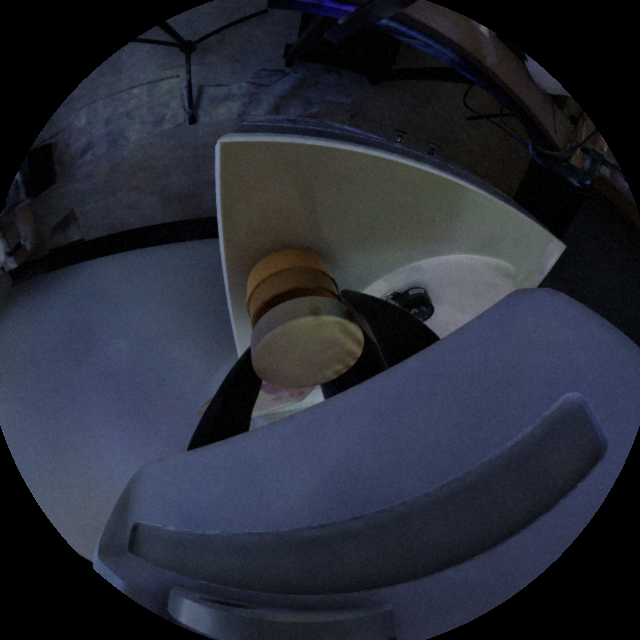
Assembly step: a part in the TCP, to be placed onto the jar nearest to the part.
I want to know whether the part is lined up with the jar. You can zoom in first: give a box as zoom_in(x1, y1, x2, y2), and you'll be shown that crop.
zoom_in(200, 220, 380, 400)
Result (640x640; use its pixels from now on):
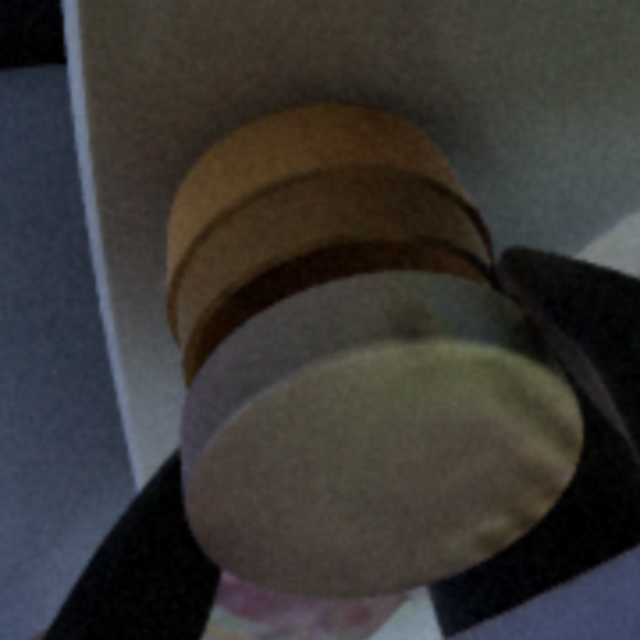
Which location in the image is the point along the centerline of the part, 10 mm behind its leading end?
(383, 463)
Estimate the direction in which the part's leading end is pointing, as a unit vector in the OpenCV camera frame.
[-0.25, -0.68, 0.69]
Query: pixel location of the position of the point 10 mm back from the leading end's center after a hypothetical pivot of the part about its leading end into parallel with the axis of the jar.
(384, 468)
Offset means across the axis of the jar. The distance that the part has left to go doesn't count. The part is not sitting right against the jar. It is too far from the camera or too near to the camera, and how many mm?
Too far from the camera, by 2.8 mm.
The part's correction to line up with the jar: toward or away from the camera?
Toward
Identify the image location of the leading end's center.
(371, 423)
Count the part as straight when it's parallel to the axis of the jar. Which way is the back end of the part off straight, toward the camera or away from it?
Toward the camera, by 8°.
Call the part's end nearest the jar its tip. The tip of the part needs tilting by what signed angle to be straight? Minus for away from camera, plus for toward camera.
+8°
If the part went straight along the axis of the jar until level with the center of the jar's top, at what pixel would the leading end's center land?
(355, 363)
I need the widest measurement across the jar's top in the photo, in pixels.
334
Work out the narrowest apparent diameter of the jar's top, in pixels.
206
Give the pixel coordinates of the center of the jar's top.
(349, 355)
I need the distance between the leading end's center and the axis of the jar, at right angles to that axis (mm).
2.9
